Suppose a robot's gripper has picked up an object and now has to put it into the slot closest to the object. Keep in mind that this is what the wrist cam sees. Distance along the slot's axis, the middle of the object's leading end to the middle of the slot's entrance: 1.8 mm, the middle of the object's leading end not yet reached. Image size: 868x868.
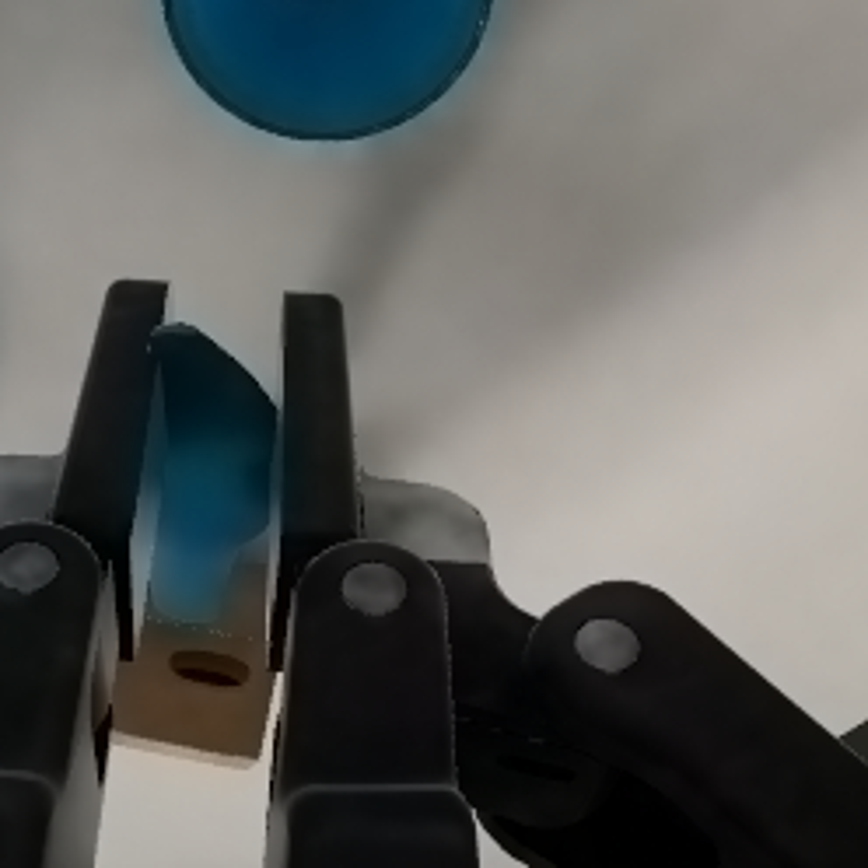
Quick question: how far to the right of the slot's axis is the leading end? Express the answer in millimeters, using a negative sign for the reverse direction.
-4.2
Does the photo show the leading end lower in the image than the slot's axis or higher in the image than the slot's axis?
higher
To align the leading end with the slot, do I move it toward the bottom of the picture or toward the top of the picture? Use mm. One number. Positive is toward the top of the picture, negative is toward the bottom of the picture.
-9.2
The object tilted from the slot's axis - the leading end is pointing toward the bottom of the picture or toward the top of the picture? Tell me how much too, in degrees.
5° down
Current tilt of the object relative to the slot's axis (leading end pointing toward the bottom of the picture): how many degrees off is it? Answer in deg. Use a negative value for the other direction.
5
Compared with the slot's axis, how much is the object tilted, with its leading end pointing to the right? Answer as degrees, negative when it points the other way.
-1
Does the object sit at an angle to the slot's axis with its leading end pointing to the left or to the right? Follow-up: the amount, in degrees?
1° left
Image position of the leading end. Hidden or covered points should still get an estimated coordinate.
(185, 616)
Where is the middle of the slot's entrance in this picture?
(209, 668)
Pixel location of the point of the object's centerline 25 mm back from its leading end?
(190, 577)
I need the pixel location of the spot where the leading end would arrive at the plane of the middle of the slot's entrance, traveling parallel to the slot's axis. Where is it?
(185, 618)
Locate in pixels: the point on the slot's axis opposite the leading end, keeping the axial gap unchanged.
(209, 666)
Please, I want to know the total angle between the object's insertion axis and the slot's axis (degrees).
5
